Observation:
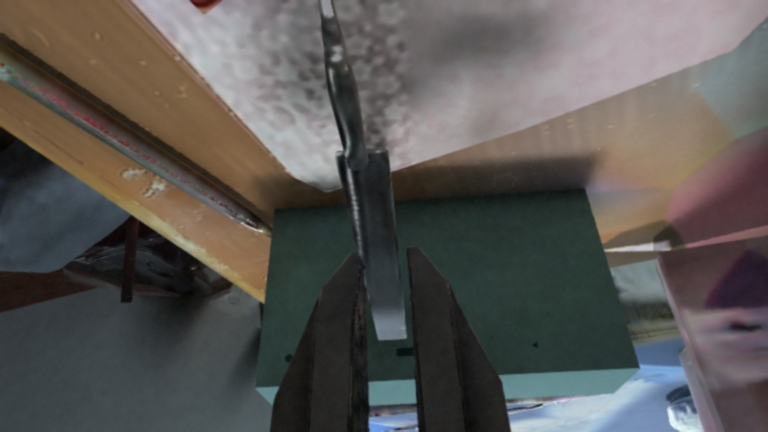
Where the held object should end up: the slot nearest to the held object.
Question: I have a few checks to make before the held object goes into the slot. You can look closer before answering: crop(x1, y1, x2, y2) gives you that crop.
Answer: crop(350, 270, 470, 390)
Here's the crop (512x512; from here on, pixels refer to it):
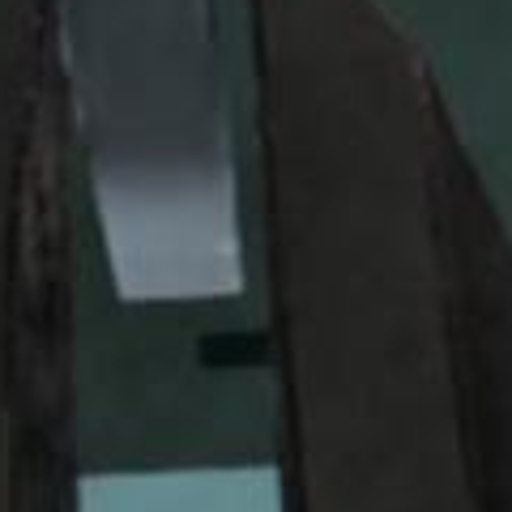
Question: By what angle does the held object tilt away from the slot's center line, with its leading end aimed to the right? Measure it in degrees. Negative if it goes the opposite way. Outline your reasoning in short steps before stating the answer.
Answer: Leading end at (181, 287)
30 mm back along its center line: (154, 132)
If it were straight, that would be at (155, 126)
The difference has a component of 1.6 px to the left
At about 14.89 px/mm, that's 1.6 / 14.89 = 0.1 mm
Its rear end leans asin(0.1 / 30) = 0° that way
Final answer: 0
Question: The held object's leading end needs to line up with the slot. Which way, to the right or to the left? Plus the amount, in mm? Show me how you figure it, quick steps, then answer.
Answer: Leading end at (181, 287), slot at (260, 348)
Gap along the axis ≈ 10.8 mm
Pushed straight in, it lands at (189, 334)
Its miss has a component of 68.6 px to the left
Scale that way ≈ 12.17 px/mm
Offset = 68.6 / 12.17 = 5.6 mm
Final answer: 5.6 mm right
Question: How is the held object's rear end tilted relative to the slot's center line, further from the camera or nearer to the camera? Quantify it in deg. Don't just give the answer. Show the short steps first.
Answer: If it were straight, the held object would be seen about 21° from end-on
It's seen about 20° from end-on
Its rear end leans 21 - 20 = 1° nearer to the camera, so its leading end points further from the camera
Final answer: 1 degree nearer
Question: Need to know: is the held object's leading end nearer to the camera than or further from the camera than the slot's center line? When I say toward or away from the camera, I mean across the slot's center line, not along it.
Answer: further
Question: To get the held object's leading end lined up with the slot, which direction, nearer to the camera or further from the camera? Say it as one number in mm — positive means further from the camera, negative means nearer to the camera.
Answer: -2.0
